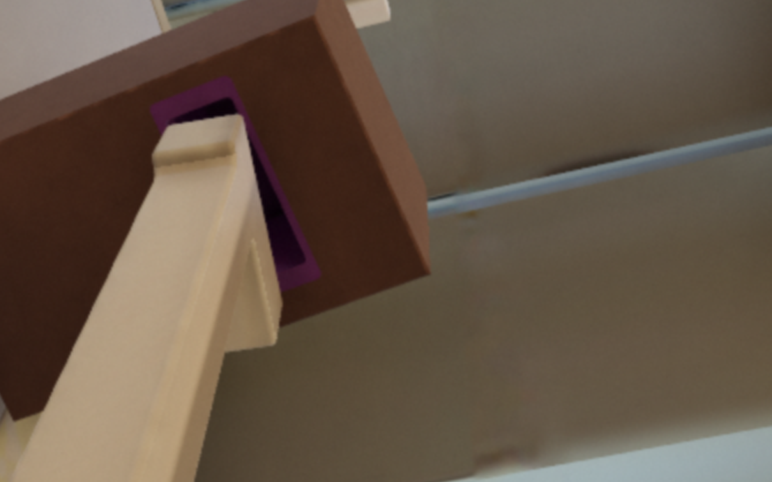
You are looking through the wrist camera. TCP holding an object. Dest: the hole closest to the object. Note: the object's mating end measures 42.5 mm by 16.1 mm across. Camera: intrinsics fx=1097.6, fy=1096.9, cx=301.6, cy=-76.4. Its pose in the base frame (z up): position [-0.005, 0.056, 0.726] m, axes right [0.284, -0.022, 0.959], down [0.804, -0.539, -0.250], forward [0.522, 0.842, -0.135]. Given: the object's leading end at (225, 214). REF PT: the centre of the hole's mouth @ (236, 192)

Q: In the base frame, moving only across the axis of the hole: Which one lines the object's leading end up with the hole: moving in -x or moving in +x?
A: +x

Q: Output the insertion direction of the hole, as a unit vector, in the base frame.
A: [0.38, 0.92, 0.00]

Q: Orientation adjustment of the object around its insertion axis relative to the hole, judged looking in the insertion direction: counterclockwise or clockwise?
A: counterclockwise

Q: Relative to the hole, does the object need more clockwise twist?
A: No.

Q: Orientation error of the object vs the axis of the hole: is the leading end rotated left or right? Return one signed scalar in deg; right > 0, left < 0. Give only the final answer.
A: -1.1

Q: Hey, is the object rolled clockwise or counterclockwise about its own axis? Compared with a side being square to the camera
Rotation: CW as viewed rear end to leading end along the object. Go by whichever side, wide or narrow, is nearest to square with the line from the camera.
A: Counterclockwise

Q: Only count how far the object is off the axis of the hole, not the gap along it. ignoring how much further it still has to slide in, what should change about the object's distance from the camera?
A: make it farther

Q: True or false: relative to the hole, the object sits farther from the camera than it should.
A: False

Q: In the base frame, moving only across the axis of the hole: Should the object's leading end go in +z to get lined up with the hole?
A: No

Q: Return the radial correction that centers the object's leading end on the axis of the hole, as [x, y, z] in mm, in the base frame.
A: [5.4, -2.2, -3.2]

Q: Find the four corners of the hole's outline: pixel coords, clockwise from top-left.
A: (163, 121), (230, 95), (307, 262), (241, 285)

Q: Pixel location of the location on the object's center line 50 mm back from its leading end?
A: (183, 355)

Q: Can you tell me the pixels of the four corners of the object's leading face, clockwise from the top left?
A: (165, 123), (242, 111), (283, 303), (208, 314)

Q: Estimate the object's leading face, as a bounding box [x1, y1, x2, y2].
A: [165, 111, 283, 314]

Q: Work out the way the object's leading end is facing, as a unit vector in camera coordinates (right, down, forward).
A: [0.07, -0.19, 0.98]

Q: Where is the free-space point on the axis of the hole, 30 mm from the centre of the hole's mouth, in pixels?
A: (214, 257)

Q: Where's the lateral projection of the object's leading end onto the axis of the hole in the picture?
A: (218, 243)

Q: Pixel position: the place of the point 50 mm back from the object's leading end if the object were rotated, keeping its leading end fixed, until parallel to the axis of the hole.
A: (176, 356)
